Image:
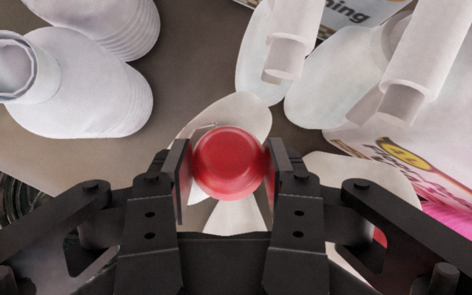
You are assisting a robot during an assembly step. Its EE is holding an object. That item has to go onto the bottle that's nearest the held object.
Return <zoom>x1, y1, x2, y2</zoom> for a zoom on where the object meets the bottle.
<zoom>160, 80, 320, 240</zoom>
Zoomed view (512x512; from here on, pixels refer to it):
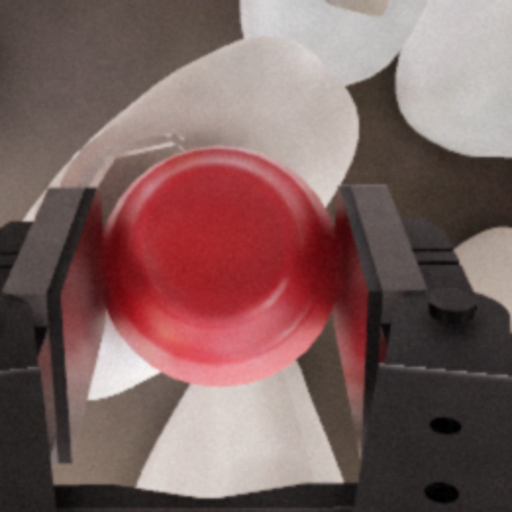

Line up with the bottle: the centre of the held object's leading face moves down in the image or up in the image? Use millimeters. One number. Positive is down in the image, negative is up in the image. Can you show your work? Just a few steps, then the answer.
Leading end at x=219, y=265, bottle at x=157, y=225
Gap along the axis ≈ 6.4 mm
Pushed straight on, it lands at x=220, y=262
Its miss has a component of 36.6 px down in the image
Scale that way ≈ 6.62 px/mm
Offset = 36.6 / 6.62 = 5.5 mm
=> -5.5

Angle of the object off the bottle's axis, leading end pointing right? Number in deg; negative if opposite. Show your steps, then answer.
Leading end at x=219, y=265
20 mm back along its center line: x=216, y=250
If it were straight, that would be at x=218, y=277
The difference has a component of 2.1 px left
At about 7.8 px/mm, that's 2.1 / 7.8 = 0.3 mm
Its rear end leans asin(0.3 / 20) = 1° that way, so its leading end points right
=> +1

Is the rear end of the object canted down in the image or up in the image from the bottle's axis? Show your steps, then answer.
Leading end at x=219, y=265
20 mm back along its center line: x=216, y=250
If it were straight, that would be at x=218, y=277
The difference has a component of 26.5 px up in the image
At about 7.78 px/mm, that's 26.5 / 7.78 = 3.4 mm
Its rear end leans asin(3.4 / 20) = 10° that way, so its leading end points down in the image
=> Up

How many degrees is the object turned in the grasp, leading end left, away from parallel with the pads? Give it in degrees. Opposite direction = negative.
-1

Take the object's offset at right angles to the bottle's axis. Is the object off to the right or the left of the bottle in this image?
The right

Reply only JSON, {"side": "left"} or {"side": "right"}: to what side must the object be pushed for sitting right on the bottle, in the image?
{"side": "left"}

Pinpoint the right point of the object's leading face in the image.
x=340, y=265

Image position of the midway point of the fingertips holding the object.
x=218, y=267

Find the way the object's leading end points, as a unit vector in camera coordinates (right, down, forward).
[0.00, 0.14, 0.99]

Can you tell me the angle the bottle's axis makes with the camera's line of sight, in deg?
4°

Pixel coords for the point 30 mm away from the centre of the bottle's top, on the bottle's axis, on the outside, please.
x=142, y=235
